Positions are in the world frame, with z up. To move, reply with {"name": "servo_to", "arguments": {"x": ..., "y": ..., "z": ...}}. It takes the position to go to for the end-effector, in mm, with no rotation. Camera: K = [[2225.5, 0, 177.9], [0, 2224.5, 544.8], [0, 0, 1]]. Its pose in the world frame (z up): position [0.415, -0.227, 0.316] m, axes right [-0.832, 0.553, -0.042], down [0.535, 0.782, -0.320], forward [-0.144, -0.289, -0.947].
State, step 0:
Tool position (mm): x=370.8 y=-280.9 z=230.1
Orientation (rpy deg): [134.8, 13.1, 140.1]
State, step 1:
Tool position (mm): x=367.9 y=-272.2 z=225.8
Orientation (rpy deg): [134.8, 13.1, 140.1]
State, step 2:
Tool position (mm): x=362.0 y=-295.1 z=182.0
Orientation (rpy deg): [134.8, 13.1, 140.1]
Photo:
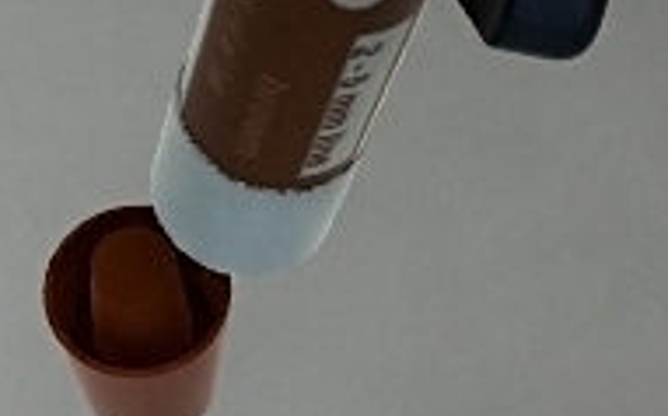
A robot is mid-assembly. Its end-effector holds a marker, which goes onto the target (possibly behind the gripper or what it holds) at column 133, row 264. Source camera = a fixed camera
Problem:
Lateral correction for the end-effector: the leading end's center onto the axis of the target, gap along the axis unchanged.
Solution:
{"name": "servo_to", "arguments": {"x": 372.9, "y": -297.8, "z": 182.0}}

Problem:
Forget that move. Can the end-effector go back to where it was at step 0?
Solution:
{"name": "servo_to", "arguments": {"x": 370.8, "y": -280.9, "z": 230.1}}

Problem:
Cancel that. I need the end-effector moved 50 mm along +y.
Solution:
{"name": "servo_to", "arguments": {"x": 362.0, "y": -245.1, "z": 182.0}}
